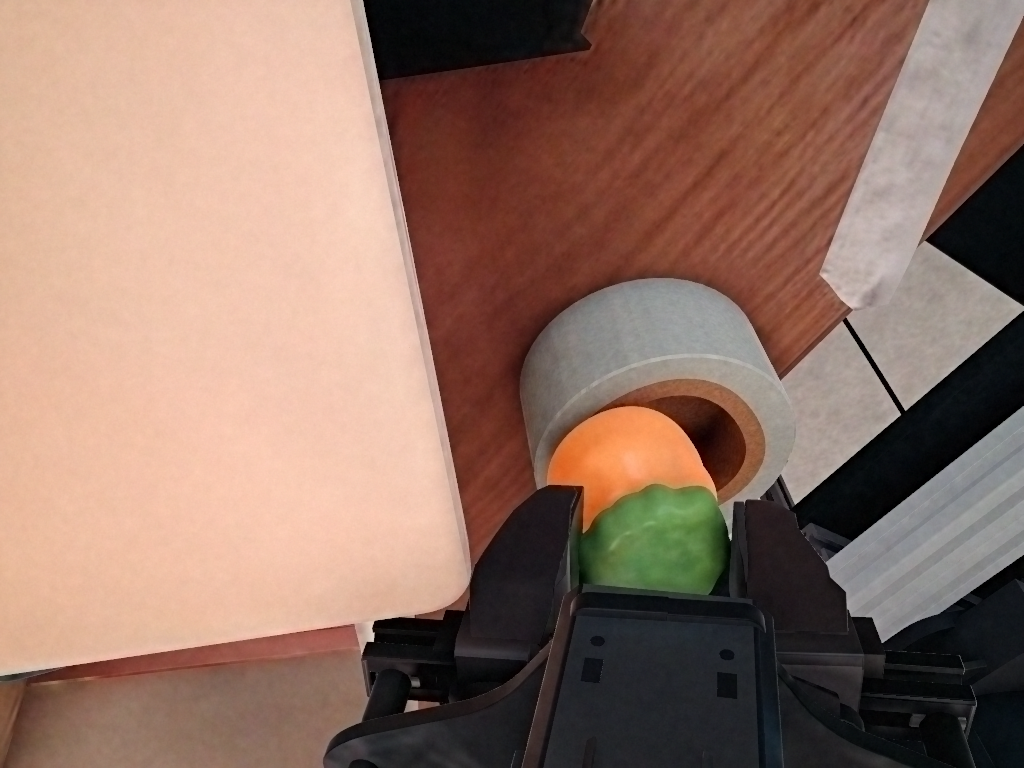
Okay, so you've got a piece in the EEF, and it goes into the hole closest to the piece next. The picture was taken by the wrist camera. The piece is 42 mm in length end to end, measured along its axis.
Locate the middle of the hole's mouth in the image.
[665, 458]
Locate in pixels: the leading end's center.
[626, 479]
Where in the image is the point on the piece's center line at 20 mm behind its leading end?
[640, 518]
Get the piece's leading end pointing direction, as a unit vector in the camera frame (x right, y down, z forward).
[-0.04, -0.34, 0.94]
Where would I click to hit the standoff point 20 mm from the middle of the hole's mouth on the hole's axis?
[686, 518]
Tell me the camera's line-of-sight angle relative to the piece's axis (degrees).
28
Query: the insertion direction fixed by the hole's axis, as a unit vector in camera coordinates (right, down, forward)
[-0.11, -0.65, 0.75]
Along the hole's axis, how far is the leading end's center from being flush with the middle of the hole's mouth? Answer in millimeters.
8.3 mm
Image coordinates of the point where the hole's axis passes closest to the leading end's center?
[674, 482]
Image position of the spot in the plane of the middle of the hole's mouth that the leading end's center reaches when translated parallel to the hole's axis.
[619, 455]
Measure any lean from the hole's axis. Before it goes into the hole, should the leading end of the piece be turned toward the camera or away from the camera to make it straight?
toward
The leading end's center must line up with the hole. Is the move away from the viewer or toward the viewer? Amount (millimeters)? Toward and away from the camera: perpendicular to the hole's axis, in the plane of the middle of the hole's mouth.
6.1 mm away
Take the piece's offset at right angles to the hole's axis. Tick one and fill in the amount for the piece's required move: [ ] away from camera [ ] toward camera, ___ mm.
Away from camera, 6.1 mm
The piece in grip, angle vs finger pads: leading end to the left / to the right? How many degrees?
10° left
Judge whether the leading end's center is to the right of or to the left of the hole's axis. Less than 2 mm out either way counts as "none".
left
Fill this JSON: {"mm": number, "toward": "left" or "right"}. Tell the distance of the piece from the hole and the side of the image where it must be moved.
{"mm": 10.8, "toward": "right"}
